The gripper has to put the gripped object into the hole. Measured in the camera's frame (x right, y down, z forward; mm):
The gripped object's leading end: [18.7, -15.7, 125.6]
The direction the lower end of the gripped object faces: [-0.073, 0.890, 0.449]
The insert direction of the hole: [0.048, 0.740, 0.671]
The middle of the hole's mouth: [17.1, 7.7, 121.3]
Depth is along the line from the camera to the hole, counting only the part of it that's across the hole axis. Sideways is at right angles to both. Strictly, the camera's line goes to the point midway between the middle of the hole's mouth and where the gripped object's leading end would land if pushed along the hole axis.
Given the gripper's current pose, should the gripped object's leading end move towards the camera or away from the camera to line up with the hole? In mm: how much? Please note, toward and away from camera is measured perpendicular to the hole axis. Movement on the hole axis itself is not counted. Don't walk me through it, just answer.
Towards, 19 mm

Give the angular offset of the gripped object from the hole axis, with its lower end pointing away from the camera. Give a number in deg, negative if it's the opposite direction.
-16.3

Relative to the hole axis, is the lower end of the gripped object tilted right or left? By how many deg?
Left, 4.5 degrees
